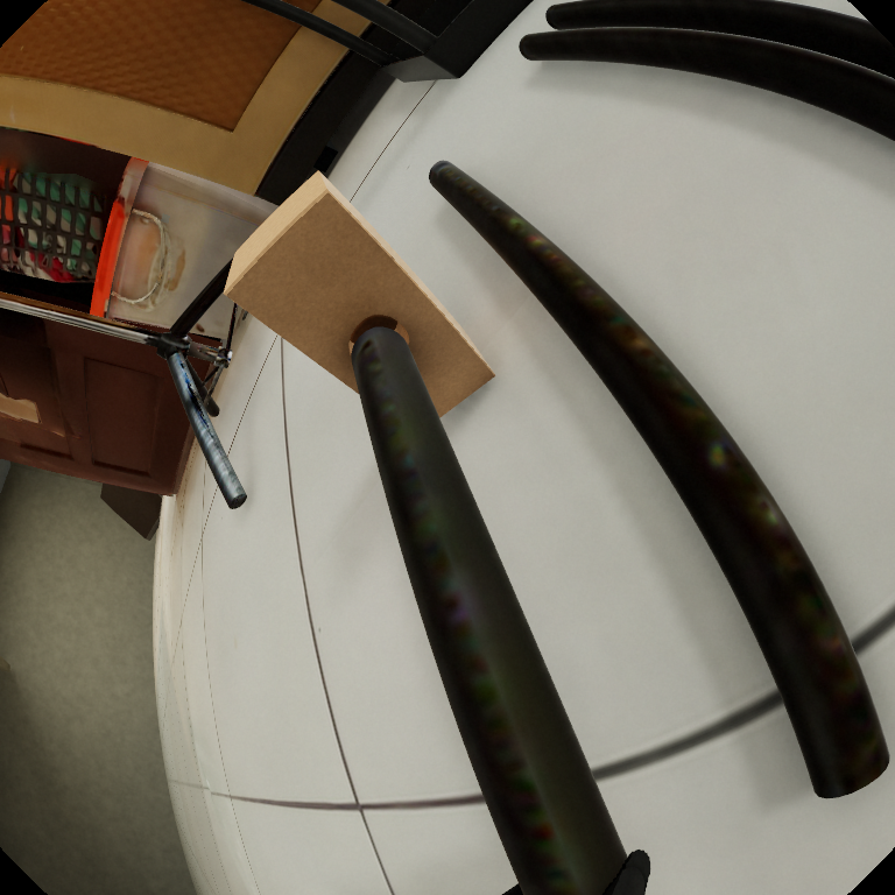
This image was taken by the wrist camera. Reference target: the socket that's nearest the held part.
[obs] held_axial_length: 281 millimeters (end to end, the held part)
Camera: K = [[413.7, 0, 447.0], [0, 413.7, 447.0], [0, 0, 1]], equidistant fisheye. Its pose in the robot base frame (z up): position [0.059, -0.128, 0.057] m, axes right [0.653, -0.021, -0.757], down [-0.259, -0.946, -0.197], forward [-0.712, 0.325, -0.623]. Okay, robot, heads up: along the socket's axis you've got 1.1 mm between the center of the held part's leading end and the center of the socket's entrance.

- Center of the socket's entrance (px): [378, 342]
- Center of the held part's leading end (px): [378, 352]
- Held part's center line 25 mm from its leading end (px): [396, 406]
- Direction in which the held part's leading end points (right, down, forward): [-0.30, -0.72, 0.63]
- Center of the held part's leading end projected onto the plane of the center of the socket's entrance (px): [378, 350]
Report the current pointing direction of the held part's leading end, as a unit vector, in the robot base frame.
[-0.46, 0.89, -0.02]
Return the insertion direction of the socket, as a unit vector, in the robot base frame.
[-0.48, 0.88, 0.00]
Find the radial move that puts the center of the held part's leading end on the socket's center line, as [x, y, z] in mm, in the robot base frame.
[2.1, 1.1, 1.4]
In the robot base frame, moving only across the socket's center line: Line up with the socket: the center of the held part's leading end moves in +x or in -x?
+x
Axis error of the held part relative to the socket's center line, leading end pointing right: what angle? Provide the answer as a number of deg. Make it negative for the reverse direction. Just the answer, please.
2
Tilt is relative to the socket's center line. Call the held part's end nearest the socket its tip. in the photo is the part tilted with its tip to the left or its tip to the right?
right
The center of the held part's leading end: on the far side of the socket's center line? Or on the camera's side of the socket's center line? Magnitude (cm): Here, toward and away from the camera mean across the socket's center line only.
0.27 cm to the far side
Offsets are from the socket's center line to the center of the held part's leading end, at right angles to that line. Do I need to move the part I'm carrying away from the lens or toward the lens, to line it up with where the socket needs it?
I need to move it toward the lens.
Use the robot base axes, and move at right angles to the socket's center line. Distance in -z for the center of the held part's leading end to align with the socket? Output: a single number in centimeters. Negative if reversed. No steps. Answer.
-0.14
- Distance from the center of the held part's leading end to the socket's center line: 0.28 cm
